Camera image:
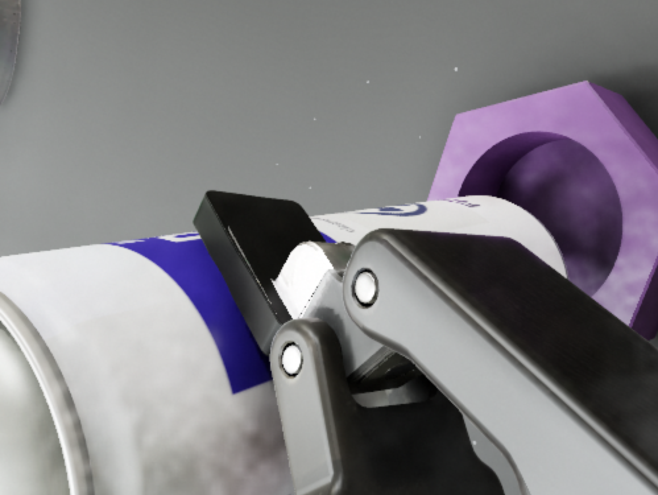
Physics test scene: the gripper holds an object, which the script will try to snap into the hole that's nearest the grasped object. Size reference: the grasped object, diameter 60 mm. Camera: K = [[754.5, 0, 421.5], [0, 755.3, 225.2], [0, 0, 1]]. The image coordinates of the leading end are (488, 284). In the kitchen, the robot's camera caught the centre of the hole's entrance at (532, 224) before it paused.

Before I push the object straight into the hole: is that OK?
Not yet. Tilt the object's back end 6° up in the image, pivoting on its leading end. Move the object 18.9 mm up in the image and 14.6 mm closer to the camera. Then push it straight in.
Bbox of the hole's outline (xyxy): [454, 131, 622, 317]
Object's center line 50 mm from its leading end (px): (405, 313)
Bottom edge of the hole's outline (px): (538, 317)
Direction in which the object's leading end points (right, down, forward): [0.53, -0.10, 0.84]
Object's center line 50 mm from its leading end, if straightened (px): (399, 295)
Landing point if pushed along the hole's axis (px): (497, 283)
